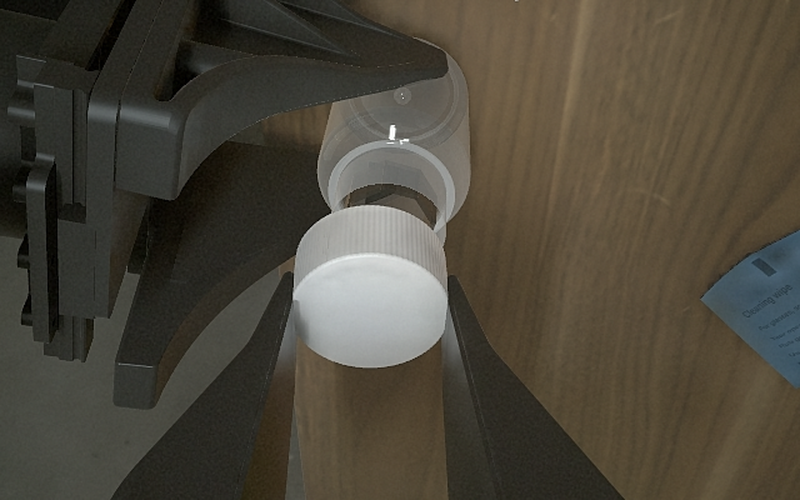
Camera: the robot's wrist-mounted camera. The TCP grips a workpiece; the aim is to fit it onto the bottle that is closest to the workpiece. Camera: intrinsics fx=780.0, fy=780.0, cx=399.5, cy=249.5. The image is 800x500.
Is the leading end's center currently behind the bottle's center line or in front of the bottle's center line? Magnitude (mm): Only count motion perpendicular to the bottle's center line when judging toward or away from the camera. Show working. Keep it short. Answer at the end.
Leading end at (370, 264), bottle at (388, 226)
Gap along the axis ≈ 22.6 mm
Pushed straight on, it lands at (377, 210)
Its miss has a component of 14.9 px toward the viewer
Scale that way ≈ 2.92 px/mm
Offset = 14.9 / 2.92 = 5.1 mm
=> 5.1 mm in front
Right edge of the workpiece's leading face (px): (444, 269)
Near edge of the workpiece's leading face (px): (377, 204)
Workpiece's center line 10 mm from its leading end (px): (370, 292)
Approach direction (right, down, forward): [0.05, -0.64, 0.77]
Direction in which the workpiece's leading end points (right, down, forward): [-0.02, -0.64, 0.77]
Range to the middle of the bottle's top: 21.4 cm
